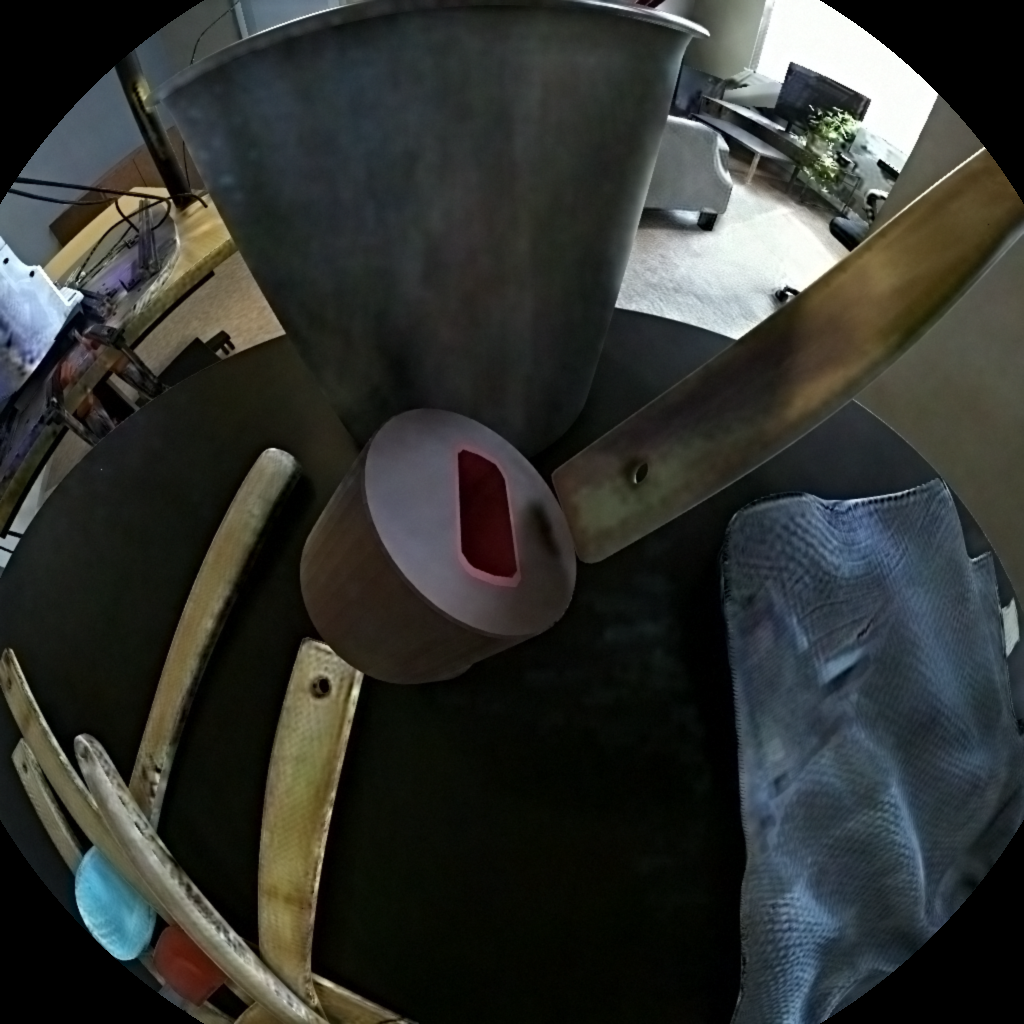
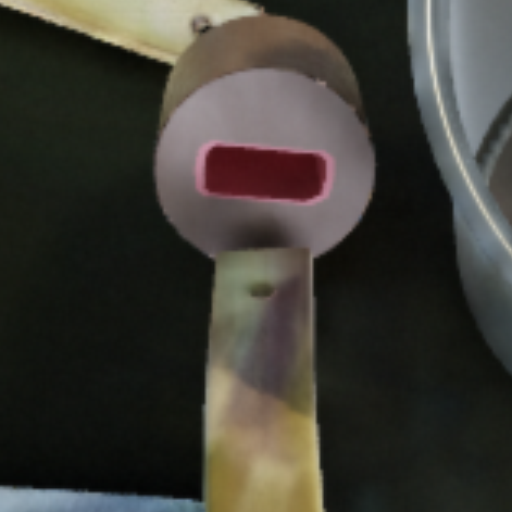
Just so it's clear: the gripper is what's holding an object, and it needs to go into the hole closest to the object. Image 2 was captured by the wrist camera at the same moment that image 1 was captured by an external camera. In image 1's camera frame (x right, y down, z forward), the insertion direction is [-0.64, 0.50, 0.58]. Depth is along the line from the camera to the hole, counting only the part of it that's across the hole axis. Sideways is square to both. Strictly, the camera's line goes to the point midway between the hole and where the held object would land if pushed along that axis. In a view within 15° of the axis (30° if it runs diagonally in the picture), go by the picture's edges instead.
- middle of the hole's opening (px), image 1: (485, 509)
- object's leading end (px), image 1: (570, 519)
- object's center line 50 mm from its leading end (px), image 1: (759, 383)
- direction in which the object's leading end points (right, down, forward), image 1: [-0.64, 0.50, 0.58]
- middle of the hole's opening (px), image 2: (264, 174)
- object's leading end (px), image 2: (264, 257)
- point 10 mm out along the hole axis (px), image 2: (265, 192)
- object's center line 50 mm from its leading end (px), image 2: (266, 376)
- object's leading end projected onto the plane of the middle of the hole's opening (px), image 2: (263, 247)
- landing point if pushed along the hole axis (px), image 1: (554, 529)
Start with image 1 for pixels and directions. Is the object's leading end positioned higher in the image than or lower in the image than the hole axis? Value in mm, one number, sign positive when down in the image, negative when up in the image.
12
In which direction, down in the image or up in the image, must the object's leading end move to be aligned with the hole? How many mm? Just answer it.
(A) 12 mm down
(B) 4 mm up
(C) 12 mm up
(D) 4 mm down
C
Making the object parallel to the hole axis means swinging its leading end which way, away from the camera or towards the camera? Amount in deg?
0°
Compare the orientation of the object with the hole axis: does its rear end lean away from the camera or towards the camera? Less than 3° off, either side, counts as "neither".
neither
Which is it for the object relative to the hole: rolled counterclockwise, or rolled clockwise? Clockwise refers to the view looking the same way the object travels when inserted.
counterclockwise
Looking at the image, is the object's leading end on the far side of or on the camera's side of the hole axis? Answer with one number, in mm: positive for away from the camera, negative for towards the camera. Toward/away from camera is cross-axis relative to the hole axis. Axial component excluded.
16
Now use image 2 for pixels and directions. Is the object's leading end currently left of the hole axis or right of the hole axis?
left
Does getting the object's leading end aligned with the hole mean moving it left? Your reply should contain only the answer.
no
